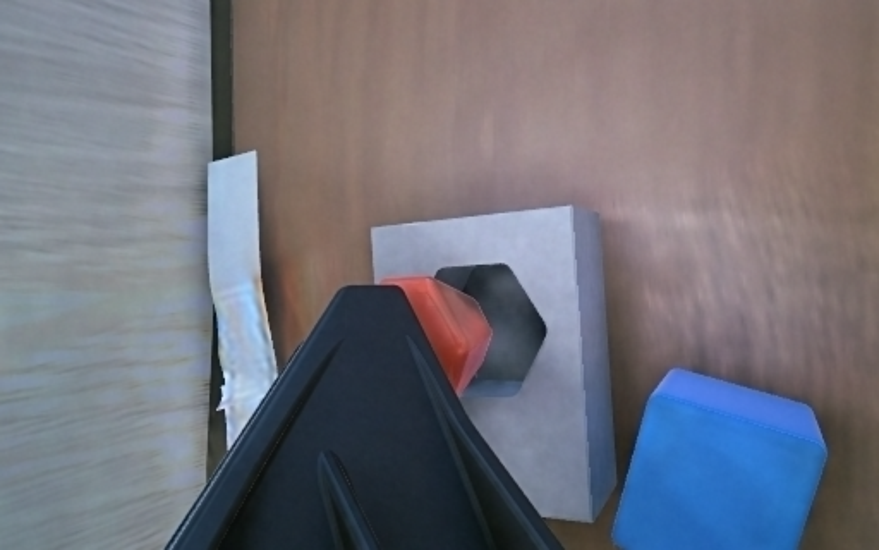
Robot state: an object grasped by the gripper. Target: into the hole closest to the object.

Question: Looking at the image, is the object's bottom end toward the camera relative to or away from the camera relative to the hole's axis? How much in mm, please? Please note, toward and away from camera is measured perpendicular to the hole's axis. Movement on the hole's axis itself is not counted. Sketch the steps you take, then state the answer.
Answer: Leading end at x=465, y=330, hole at x=476, y=330
Gap along the axis ≈ 4.6 mm
Pushed straight in, it lands at x=474, y=328
Its miss has a component of 1.0 px away from the camera
Scale that way ≈ 4.27 px/mm
Offset = 1.0 / 4.27 = 0.2 mm
So: away, 0.2 mm

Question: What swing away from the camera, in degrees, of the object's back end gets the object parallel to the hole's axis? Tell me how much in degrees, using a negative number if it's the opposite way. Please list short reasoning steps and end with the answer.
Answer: Leading end at x=465, y=330
10 mm back along its center line: x=430, y=339
If it were straight, that would be at x=444, y=335
The difference has a component of 16.0 px away from the camera
At about 4.54 px/mm, that's 16.0 / 4.54 = 3.5 mm
Its back end leans asin(3.5 / 10) = 20° that way, so its leading end points toward the camera
So: -20
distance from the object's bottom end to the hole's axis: 0.7 mm
